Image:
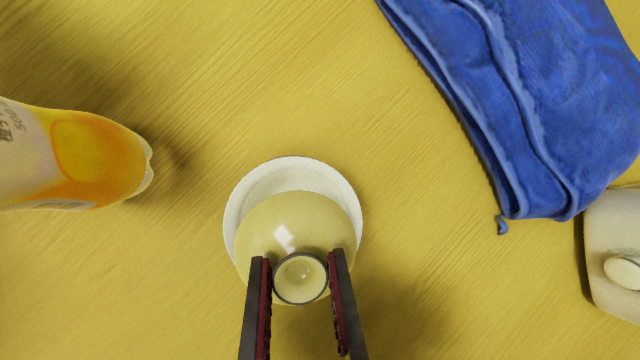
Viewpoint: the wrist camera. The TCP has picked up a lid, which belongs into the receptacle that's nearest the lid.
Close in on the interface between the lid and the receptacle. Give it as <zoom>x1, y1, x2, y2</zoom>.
<zoom>160, 60, 430, 330</zoom>
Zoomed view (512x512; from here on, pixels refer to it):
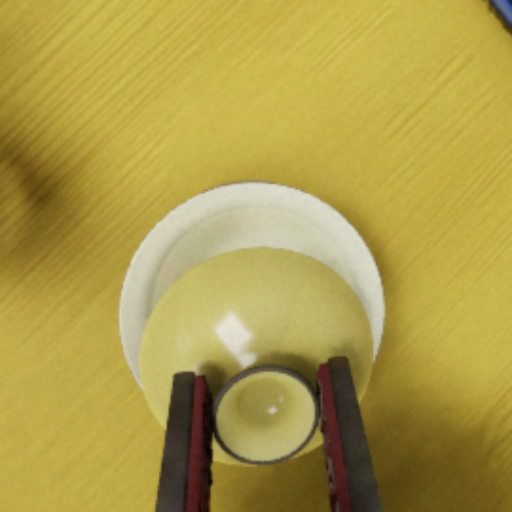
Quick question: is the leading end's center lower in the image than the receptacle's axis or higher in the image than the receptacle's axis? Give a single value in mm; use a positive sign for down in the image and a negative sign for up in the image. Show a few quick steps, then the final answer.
Leading end at (260, 359), receptacle at (256, 313)
Gap along the axis ≈ 7.8 mm
Pushed straight in, it lands at (260, 351)
Its miss has a component of 38.3 px down in the image
Scale that way ≈ 2.92 px/mm
Offset = 38.3 / 2.92 = 13.1 mm
Final answer: +13.1
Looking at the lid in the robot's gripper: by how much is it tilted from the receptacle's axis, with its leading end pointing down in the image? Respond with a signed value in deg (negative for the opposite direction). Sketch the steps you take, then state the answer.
Leading end at (260, 359)
30 mm back along its center line: (266, 414)
If it were straight, that would be at (262, 397)
The difference has a component of 18.2 px down in the image
At about 3.89 px/mm, that's 18.2 / 3.89 = 4.7 mm
Its tail end leans asin(4.7 / 30) = 9° that way, so its leading end points up in the image
Final answer: -9
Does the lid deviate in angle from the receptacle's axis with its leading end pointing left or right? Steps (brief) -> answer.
Leading end at (260, 359)
30 mm back along its center line: (266, 414)
If it were straight, that would be at (262, 397)
The difference has a component of 3.7 px right
At about 3.94 px/mm, that's 3.7 / 3.94 = 0.9 mm
Its tail end leans asin(0.9 / 30) = 2° that way, so its leading end points left
Final answer: Left
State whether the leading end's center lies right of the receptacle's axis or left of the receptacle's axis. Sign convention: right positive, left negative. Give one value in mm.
+1.3
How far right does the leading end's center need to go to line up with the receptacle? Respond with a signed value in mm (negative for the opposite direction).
-1.3
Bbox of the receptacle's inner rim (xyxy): [124, 186, 379, 438]
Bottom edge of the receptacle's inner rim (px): (256, 440)
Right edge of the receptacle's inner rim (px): (380, 310)
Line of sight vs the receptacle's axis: 12°
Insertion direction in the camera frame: [-0.11, -0.02, 0.99]
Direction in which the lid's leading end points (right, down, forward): [-0.14, -0.17, 0.97]
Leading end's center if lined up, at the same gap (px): (256, 319)
